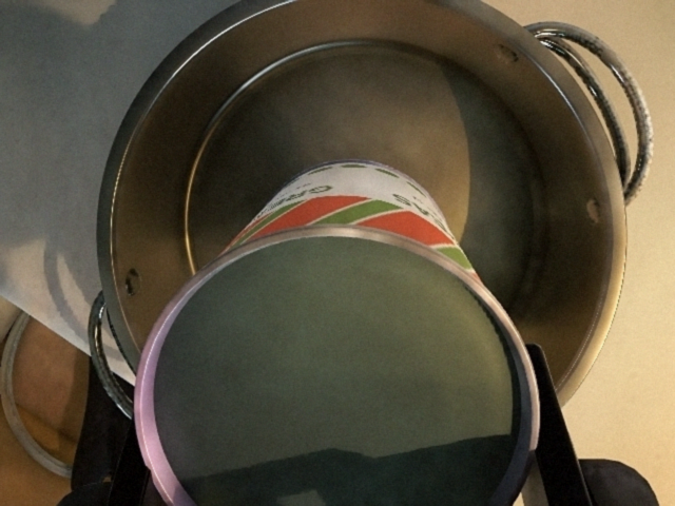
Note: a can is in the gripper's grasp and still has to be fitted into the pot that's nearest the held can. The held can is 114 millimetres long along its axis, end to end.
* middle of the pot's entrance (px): [354, 252]
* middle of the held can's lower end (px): [351, 260]
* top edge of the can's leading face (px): [351, 159]
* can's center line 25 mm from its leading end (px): [348, 281]
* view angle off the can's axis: 16°
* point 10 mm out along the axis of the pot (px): [353, 256]
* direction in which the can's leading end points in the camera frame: [0.05, -0.25, 0.97]
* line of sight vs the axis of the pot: 9°

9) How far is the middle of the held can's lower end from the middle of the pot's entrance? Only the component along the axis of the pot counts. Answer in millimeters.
Unclear when looking along the axis: probably 10 to 35 mm. A look from the side would settle it.
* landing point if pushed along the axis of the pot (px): [354, 251]

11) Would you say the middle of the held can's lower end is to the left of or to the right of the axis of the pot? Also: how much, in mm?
0 mm

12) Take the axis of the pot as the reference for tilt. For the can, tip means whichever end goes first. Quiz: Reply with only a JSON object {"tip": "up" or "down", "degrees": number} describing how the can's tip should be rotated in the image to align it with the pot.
{"tip": "down", "degrees": 6}

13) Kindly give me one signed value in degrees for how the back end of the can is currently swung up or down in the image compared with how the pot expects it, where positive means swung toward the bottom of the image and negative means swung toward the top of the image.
+6°

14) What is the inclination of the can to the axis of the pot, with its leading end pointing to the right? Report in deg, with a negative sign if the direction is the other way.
-1
